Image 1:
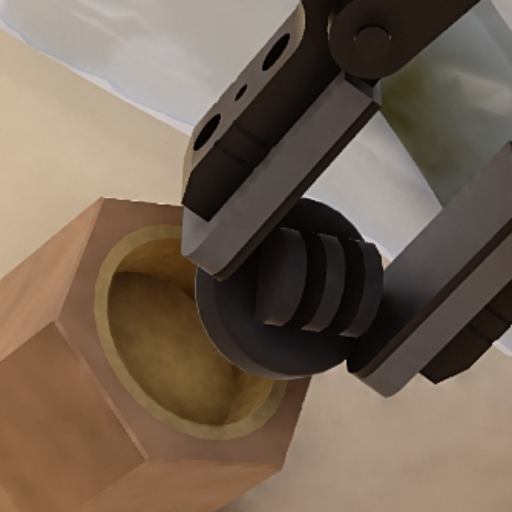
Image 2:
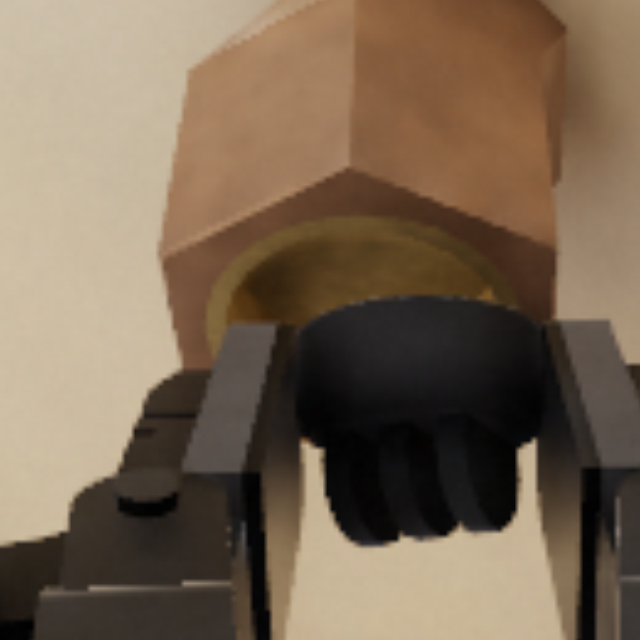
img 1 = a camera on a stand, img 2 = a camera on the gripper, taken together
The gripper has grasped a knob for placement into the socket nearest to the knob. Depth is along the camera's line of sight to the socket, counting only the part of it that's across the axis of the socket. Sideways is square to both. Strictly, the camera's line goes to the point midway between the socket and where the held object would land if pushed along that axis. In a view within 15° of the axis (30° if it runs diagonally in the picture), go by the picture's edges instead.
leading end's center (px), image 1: [274, 291]
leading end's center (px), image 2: [420, 343]
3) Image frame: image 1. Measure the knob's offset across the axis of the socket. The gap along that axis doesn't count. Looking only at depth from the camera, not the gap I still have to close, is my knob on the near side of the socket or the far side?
It's on the far side.
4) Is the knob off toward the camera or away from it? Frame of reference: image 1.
away
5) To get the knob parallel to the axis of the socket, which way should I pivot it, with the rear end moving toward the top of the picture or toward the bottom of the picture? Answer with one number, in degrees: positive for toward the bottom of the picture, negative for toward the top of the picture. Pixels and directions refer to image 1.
-9
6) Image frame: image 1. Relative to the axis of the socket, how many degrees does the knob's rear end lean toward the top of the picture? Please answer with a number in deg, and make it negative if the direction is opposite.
-9
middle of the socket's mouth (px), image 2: [363, 332]
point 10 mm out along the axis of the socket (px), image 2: [361, 400]
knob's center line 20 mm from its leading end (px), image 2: [423, 529]
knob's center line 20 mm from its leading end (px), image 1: [333, 277]
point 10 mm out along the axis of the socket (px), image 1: [230, 304]
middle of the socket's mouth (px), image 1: [193, 330]
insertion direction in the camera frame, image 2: [-0.03, -0.67, 0.74]
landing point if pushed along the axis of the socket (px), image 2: [420, 281]
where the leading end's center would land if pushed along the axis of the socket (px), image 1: [241, 315]
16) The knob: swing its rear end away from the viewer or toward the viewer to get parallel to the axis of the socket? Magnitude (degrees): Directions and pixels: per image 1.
away, 19°
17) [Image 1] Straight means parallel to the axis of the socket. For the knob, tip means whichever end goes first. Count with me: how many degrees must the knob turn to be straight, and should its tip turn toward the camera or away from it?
19 degrees, toward the camera.
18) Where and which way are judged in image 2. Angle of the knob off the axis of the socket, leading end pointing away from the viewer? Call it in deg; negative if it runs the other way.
-21
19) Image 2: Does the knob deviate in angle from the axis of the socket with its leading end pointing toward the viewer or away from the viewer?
toward
